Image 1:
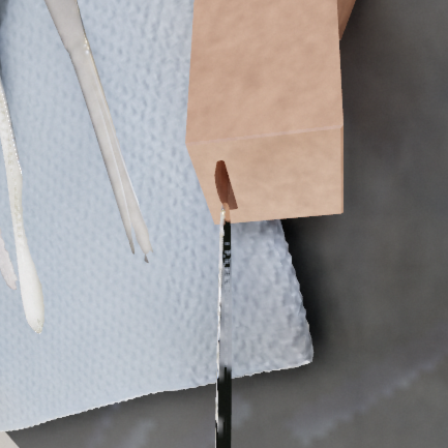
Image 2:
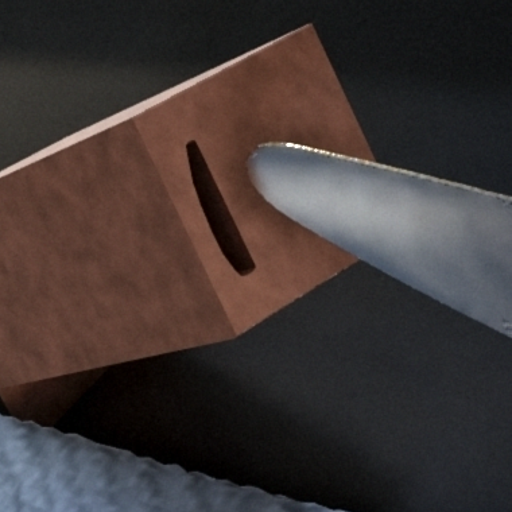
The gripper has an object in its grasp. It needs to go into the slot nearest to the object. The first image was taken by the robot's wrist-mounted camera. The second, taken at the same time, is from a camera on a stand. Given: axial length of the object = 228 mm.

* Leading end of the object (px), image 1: (225, 202)
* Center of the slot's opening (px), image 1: (223, 186)
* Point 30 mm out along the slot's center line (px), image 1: (220, 299)
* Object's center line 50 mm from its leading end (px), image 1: (221, 413)
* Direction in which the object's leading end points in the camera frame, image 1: [0.02, -0.98, -0.21]
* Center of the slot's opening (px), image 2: (215, 210)
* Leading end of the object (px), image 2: (247, 163)
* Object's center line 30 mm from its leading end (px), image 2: (442, 245)
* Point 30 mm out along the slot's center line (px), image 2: (386, 152)
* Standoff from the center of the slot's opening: 7 mm
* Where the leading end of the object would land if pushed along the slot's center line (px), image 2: (209, 177)
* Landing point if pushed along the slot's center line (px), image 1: (226, 175)

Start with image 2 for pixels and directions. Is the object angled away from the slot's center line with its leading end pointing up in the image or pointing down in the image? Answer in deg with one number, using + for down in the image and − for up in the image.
-31.3

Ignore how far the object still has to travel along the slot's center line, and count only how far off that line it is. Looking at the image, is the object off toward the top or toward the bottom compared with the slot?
It's off toward the top of the image.

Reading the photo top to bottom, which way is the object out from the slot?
Toward the top
